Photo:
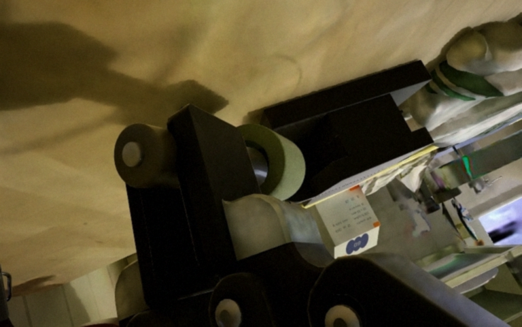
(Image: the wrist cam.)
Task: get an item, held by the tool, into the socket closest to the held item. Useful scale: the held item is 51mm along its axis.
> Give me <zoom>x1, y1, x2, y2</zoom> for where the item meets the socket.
<zoom>150, 70, 350, 270</zoom>
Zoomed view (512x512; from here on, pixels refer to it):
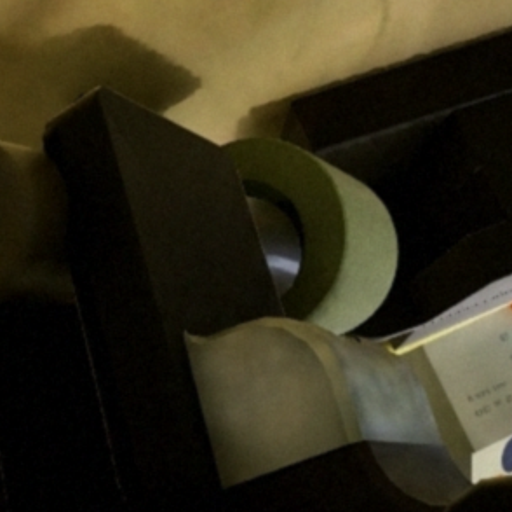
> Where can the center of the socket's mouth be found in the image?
x=249, y=237
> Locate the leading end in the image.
x=257, y=251
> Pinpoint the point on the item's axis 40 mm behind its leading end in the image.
x=54, y=234
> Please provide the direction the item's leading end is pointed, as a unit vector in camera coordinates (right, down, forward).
[0.43, 0.05, 0.90]
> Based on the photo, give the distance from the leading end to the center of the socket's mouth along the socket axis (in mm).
4.1 mm
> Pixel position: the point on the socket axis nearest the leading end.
x=237, y=234
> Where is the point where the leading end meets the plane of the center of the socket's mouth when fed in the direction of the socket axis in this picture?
x=268, y=254
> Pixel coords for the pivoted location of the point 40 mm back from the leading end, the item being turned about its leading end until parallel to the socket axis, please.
x=84, y=214
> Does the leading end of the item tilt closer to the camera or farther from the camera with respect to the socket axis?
Closer
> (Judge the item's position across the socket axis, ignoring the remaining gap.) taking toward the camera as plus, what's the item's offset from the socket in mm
+3.3 mm
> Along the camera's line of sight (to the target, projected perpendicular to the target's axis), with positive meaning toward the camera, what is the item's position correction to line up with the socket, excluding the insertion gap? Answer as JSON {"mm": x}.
{"mm": -3.3}
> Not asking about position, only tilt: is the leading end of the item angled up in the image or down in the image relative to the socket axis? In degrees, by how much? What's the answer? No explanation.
Up, 3.4 degrees
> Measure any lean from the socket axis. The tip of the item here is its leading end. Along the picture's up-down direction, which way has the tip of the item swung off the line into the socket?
Upward
